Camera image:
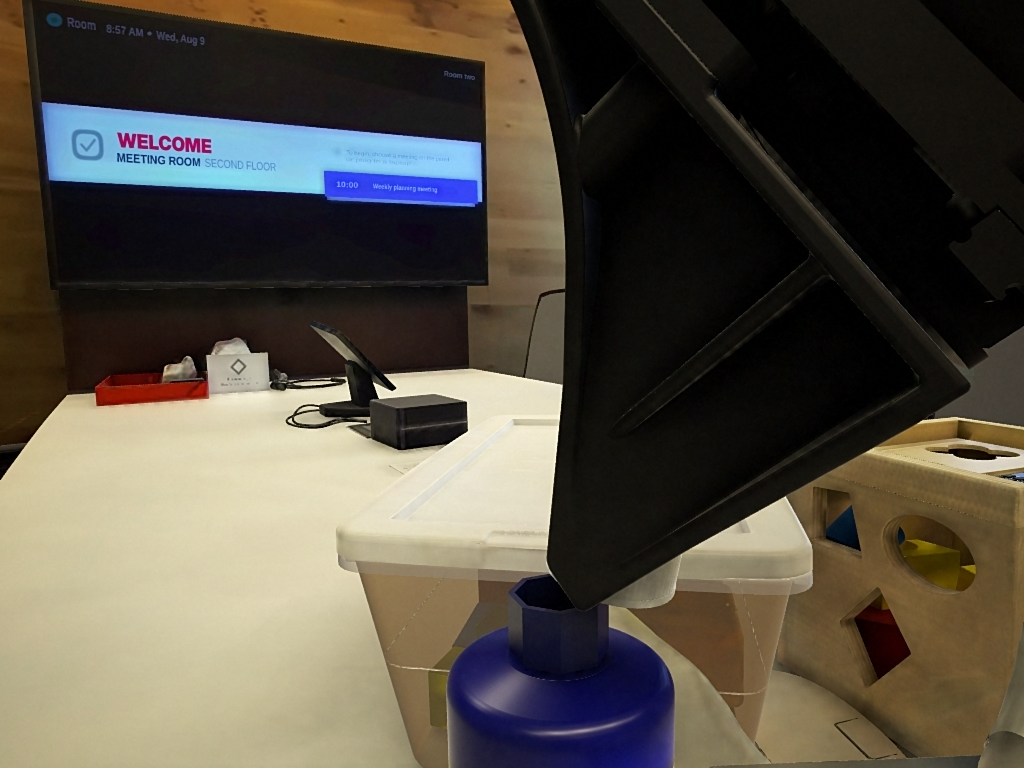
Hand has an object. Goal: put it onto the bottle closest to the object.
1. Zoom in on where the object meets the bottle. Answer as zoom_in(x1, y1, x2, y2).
zoom_in(420, 410, 770, 760)
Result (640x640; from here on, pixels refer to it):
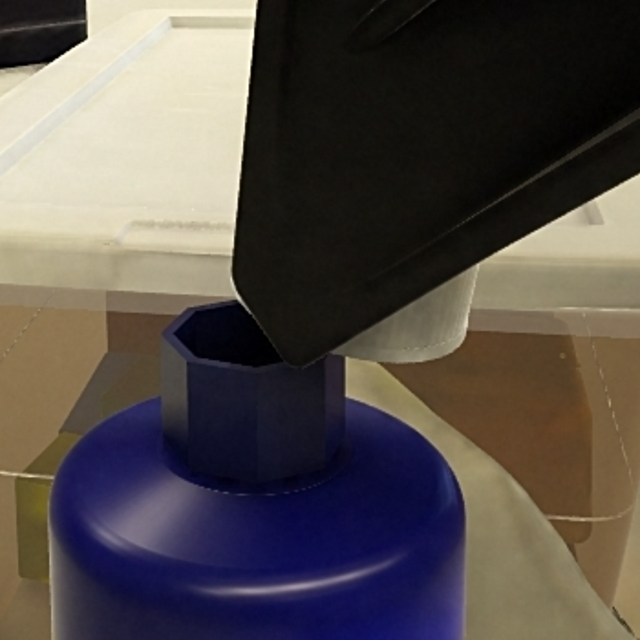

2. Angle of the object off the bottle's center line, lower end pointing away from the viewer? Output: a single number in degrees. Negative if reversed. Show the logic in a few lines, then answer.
Lower end at x=347, y=302
10 mm back along its center line: x=363, y=223
If it were straight, that would be at x=346, y=220
The difference has a component of 1.6 px toward the viewer
At about 2.79 px/mm, that's 1.6 / 2.79 = 0.6 mm
Its tail end leans asin(0.6 / 10) = 3° that way, so its lower end points away from the viewer
Final answer: 3

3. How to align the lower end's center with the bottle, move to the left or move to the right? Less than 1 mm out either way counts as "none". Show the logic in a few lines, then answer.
Lower end at x=347, y=302, bottle at x=252, y=332
Gap along the axis ≈ 5.0 mm
Pushed straight on, it lands at x=347, y=342
Its miss has a component of 94.8 px to the right
Scale that way ≈ 8.41 px/mm
Offset = 94.8 / 8.41 = 11.3 mm
Final answer: Left

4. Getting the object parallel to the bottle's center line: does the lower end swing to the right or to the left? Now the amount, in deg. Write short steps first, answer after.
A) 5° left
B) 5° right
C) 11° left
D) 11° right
Lower end at x=347, y=302
10 mm back along its center line: x=363, y=223
If it were straight, that would be at x=346, y=220
The difference has a component of 16.1 px to the right
At about 8.66 px/mm, that's 16.1 / 8.66 = 1.9 mm
Its tail end leans asin(1.9 / 10) = 11° that way, so its lower end points to the left
Final answer: D

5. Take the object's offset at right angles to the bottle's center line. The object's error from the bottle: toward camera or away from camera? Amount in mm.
Toward camera, 2.4 mm.

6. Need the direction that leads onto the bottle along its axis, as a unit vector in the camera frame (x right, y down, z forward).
[0.02, 0.99, 0.11]

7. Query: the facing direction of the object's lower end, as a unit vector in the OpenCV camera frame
[-0.16, 0.97, 0.18]
